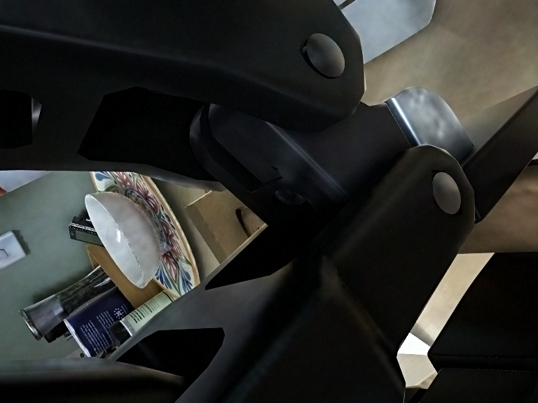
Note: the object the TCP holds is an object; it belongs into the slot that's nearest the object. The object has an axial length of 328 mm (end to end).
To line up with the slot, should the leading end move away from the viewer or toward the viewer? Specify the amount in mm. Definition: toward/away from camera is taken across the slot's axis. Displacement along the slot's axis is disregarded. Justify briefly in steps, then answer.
Leading end at (255, 227), slot at (256, 229)
Gap along the axis ≈ 2.7 mm
Pushed straight in, it lands at (253, 228)
Its miss has a component of 2.3 px toward the viewer
Scale that way ≈ 1.54 px/mm
Offset = 2.3 / 1.54 = 1.5 mm
Final answer: Away, 1.5 mm

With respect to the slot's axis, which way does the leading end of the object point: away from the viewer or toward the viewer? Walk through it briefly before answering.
Leading end at (255, 227)
10 mm back along its center line: (261, 227)
If it were straight, that would be at (264, 225)
The difference has a component of 3.6 px toward the viewer
At about 1.6 px/mm, that's 3.6 / 1.6 = 2.2 mm
Its back end leans asin(2.2 / 10) = 13° that way, so its leading end points away from the viewer
Final answer: Away

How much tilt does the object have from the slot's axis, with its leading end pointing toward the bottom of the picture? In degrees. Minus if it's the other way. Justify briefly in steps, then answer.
Leading end at (255, 227)
10 mm back along its center line: (261, 227)
If it were straight, that would be at (264, 225)
The difference has a component of 0.9 px toward the bottom of the picture
At about 1.85 px/mm, that's 0.9 / 1.85 = 0.5 mm
Its back end leans asin(0.5 / 10) = 3° that way, so its leading end points toward the top of the picture
Final answer: -3
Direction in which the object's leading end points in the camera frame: [-0.31, 0.08, 0.95]
